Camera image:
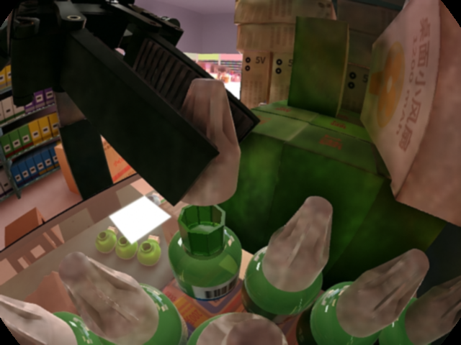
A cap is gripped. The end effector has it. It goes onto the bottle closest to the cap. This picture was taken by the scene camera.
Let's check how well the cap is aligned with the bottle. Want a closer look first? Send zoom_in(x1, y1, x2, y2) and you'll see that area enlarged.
zoom_in(80, 0, 340, 260)
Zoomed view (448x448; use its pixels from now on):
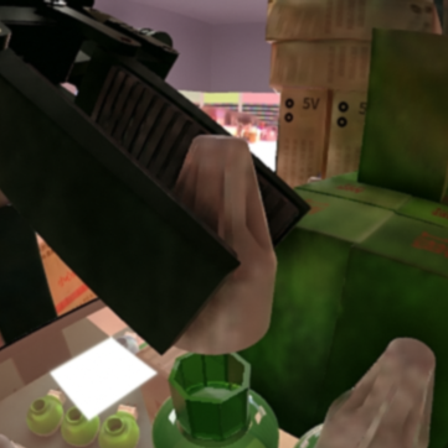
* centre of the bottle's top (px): [209, 372]
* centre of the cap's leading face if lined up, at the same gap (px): [206, 319]
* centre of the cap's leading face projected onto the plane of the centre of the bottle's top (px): [213, 367]
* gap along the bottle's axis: 16.5 mm
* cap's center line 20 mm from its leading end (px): [214, 233]
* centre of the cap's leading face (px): [210, 315]
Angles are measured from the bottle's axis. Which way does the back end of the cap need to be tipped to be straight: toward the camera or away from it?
The back end needs to be tipped away from the camera.
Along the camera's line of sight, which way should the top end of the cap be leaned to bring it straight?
Away from the camera
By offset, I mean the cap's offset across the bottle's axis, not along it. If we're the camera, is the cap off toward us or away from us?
away from us
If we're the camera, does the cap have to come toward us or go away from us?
toward us
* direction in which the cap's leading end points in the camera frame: [-0.11, 0.84, 0.53]
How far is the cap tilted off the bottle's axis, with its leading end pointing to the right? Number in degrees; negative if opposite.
-3.4
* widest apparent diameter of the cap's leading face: 117 px
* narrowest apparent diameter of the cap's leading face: 70 px
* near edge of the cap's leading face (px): [213, 355]
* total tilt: 3.8°
